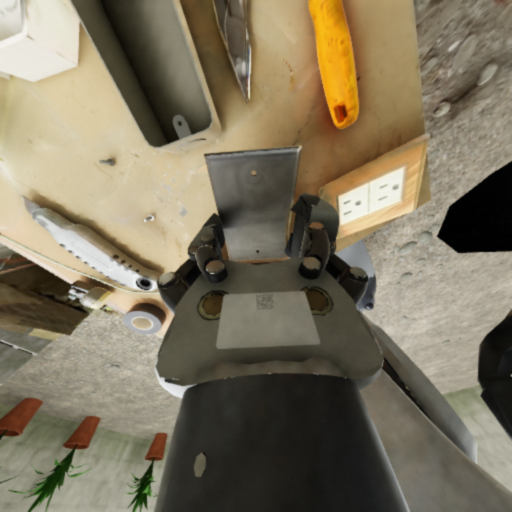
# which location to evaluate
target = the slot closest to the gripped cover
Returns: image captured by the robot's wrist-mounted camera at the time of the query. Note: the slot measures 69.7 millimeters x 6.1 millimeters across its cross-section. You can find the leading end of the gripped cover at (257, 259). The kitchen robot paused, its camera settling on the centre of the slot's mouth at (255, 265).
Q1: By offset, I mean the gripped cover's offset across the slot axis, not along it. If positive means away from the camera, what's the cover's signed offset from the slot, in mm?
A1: +5 mm

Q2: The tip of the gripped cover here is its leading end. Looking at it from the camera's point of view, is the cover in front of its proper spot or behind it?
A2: behind

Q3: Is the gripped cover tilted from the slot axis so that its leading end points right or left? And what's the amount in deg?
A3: 0.2 degrees left
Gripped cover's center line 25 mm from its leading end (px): (257, 243)
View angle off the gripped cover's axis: 42.4 degrees
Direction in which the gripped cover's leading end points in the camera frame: [0.03, 0.69, 0.72]
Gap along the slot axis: 0.4 cm
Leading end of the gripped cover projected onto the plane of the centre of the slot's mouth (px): (257, 261)
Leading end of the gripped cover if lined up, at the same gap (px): (255, 263)
